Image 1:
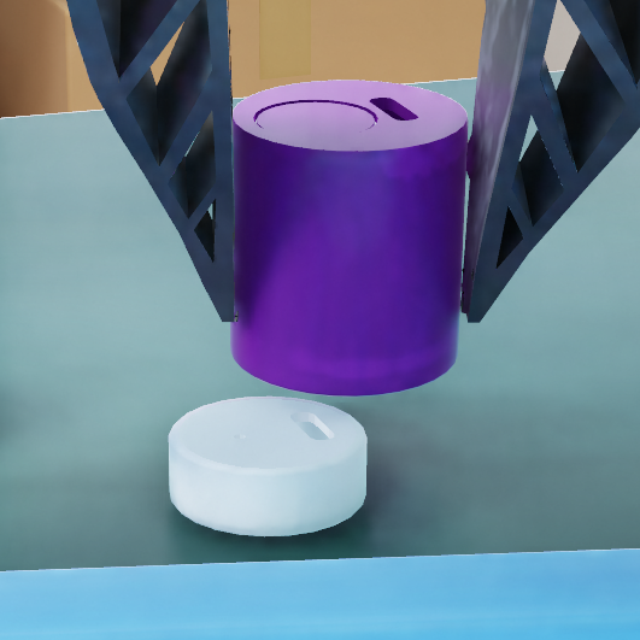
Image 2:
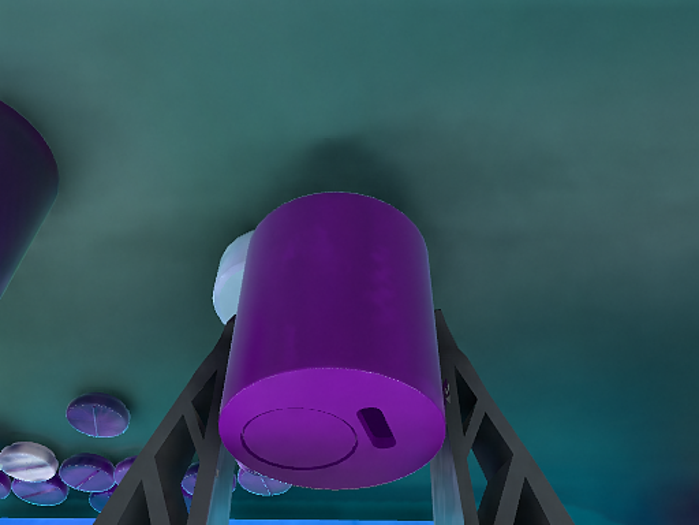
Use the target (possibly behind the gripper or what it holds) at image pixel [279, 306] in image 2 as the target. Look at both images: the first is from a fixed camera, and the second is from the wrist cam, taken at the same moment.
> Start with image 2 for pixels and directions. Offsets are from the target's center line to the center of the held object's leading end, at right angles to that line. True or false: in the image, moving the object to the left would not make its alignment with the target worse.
True

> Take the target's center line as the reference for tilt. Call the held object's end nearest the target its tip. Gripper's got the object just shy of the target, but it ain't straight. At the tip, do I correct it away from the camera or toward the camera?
Away

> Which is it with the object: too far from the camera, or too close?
Too close to the camera, 15.6 mm.

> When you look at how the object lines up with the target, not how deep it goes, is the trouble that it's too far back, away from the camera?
No
